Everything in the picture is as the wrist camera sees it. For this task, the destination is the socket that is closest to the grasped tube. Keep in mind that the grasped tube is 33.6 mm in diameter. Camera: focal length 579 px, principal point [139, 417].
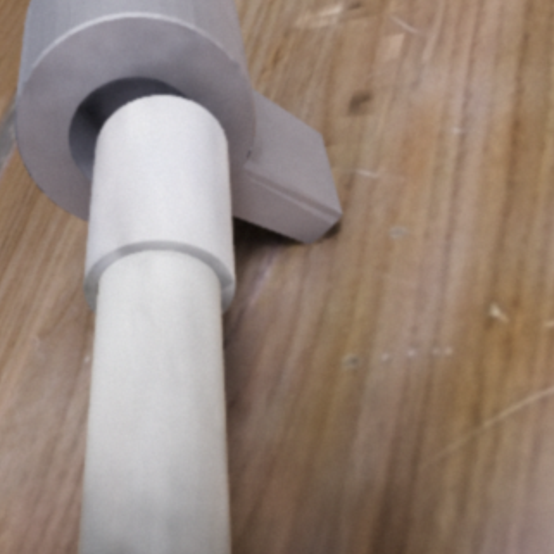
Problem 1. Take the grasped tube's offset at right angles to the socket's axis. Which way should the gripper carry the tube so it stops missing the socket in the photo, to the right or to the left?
It should carry it to the left.
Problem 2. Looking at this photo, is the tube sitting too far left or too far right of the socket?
It's sitting too far right.
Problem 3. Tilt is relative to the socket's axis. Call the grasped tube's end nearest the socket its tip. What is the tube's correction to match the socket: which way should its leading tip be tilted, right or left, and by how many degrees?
Left, 3.3 degrees
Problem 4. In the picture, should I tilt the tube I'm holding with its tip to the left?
Yes
